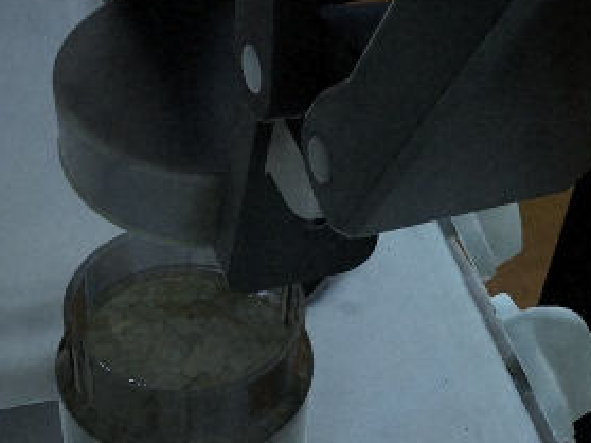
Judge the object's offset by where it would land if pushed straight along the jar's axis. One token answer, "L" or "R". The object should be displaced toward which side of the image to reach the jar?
L

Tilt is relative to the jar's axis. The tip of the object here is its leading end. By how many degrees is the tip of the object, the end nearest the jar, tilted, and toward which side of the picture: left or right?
2° to the right

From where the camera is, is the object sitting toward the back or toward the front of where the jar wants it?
back

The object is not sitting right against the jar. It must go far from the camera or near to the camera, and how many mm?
Near to the camera, by 3.3 mm.

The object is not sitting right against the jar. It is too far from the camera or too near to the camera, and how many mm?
Too far from the camera, by 3.3 mm.
